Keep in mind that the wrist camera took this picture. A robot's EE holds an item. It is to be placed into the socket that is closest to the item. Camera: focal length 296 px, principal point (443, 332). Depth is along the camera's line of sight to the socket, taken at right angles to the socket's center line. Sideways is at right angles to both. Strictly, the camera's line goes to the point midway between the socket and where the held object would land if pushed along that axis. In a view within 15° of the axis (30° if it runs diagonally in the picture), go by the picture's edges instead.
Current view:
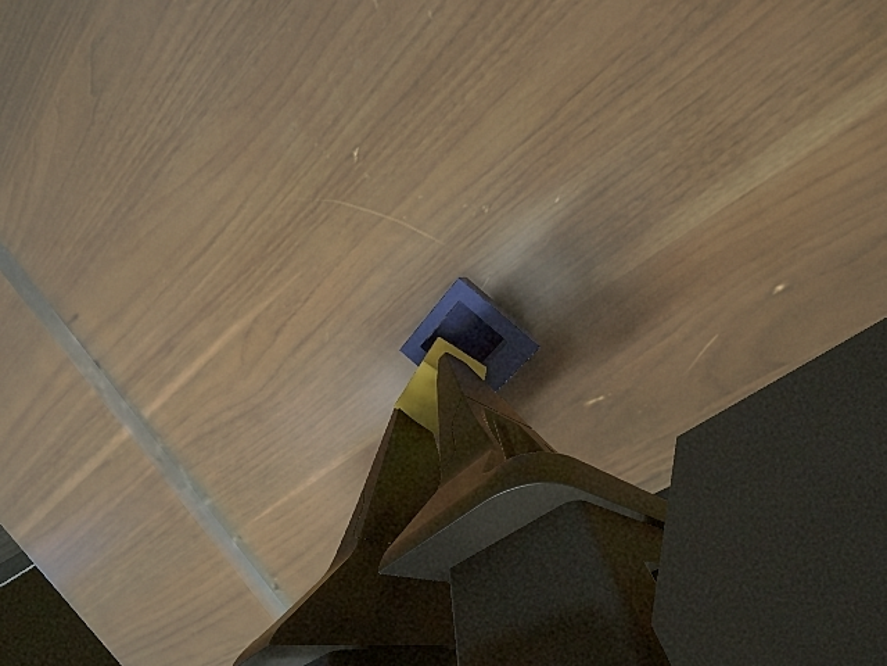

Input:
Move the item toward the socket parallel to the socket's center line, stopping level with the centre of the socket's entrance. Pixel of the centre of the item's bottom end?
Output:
(449, 369)
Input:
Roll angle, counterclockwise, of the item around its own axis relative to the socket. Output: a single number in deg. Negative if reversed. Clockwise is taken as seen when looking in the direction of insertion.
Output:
7
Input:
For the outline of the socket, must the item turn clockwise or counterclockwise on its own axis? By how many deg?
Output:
Clockwise, 7 deg
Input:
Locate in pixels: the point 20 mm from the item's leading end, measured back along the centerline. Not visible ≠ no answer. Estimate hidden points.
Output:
(437, 396)
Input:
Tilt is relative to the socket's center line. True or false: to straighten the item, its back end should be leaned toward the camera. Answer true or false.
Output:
true
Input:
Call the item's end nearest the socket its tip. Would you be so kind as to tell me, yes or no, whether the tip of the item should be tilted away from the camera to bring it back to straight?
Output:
Yes
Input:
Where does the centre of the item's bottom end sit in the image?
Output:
(448, 372)
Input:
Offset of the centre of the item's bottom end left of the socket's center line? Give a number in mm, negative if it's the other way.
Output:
0.1
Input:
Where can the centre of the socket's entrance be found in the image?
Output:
(462, 344)
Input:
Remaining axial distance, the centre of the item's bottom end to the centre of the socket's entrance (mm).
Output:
Unclear from nearly end-on: probably 0 to 6 mm. A side view would settle it.
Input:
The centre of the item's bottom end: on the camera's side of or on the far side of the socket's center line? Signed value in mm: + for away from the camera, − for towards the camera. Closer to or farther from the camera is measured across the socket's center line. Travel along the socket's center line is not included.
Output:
13.4
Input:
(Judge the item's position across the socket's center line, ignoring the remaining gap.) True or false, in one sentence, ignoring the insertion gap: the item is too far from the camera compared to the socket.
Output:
True, it is too far from the camera.
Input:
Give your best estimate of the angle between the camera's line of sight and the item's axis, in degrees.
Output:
31 deg
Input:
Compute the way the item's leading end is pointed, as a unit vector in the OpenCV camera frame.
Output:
[0.23, -0.35, 0.91]
